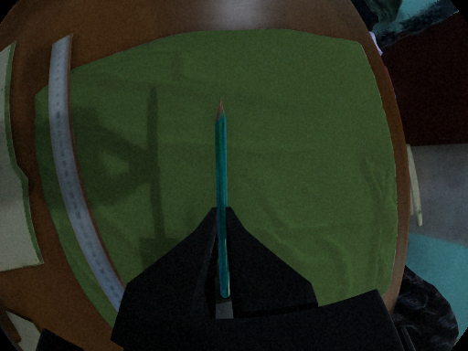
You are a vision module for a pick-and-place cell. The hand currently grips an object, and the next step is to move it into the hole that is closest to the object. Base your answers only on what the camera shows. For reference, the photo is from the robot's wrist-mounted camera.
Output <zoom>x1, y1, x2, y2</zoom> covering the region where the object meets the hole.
<zoom>180, 230, 280, 330</zoom>
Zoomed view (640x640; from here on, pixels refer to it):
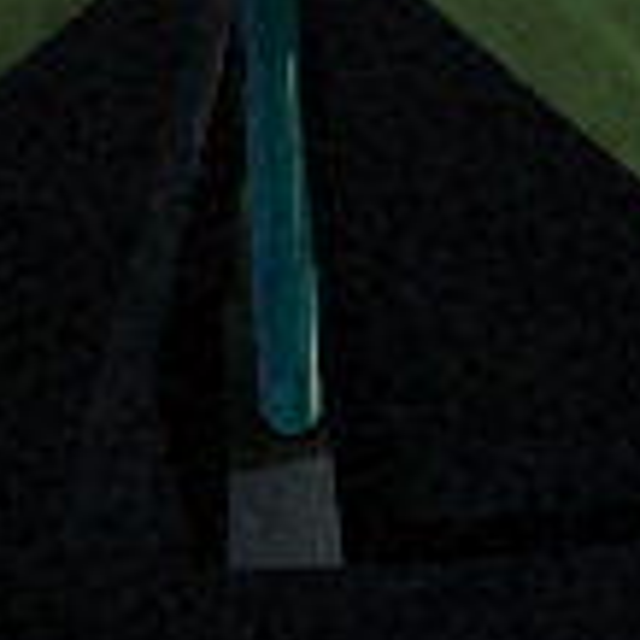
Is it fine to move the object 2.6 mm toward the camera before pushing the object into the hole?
Not yet. That move goes the wrong way. Shift the object 2.6 mm away from the camera. Then slide it straight in.
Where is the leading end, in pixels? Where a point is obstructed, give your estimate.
[290, 416]
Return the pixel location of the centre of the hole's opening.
[293, 420]
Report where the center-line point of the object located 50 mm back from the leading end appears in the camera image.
[273, 22]
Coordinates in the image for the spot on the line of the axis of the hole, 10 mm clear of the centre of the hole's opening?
[289, 354]
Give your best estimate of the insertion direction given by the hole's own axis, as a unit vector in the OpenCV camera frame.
[0.02, 1.00, 0.05]
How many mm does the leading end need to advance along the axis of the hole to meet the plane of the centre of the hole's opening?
2.7 mm
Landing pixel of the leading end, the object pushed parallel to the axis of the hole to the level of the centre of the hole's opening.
[291, 434]
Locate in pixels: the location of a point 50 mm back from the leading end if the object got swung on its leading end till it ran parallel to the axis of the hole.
[270, 17]
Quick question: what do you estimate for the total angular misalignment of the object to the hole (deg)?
2°
